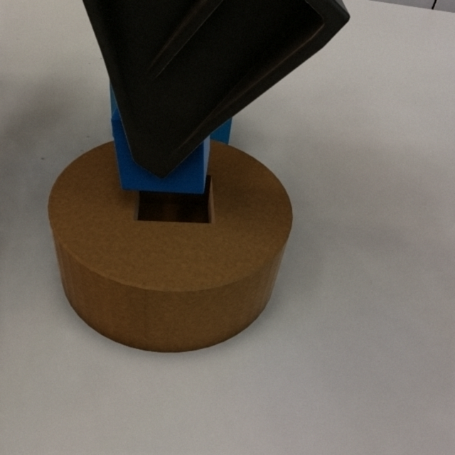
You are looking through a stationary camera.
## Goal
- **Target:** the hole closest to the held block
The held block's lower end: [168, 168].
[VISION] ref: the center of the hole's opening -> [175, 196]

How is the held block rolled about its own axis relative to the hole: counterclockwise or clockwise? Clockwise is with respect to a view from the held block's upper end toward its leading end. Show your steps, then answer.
Across its leading end, its midline runs from [129, 166] to [206, 170]
Matched to the hole, that would run from [129, 169] to [207, 168]
So it's rolled about 7° clockwise
=> Clockwise

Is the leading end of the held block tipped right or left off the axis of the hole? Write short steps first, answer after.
Leading end at [168, 168]
10 mm back along its center line: [166, 146]
If it were straight, that would be at [169, 146]
The difference has a component of 2.3 px left
At about 2.77 px/mm, that's 2.3 / 2.77 = 0.8 mm
Its upper end leans asin(0.8 / 10) = 5° that way, so its leading end points right
=> Right

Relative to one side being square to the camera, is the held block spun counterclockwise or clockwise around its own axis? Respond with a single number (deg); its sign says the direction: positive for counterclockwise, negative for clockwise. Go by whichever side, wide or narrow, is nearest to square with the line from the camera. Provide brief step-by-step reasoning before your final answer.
Across its leading end, its midline runs from [129, 166] to [206, 170]
Square to the camera, that would run from [128, 170] to [206, 166]
So it's rolled about 10° clockwise
=> -10

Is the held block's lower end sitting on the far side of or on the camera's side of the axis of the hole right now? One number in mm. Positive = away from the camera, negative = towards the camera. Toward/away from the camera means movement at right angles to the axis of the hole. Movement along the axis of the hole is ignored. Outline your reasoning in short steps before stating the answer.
Leading end at [168, 168], hole at [175, 196]
Gap along the axis ≈ 12.7 mm
Pushed straight in, it lands at [167, 194]
Its miss has a component of 1.2 px away from the camera
Scale that way ≈ 1.59 px/mm
Offset = 1.2 / 1.59 = 0.8 mm
=> 0.8
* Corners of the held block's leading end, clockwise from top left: [137, 145], [209, 149], [203, 195], [121, 190]
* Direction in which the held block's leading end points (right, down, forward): [-0.04, 0.73, 0.68]
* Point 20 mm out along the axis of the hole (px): [177, 154]
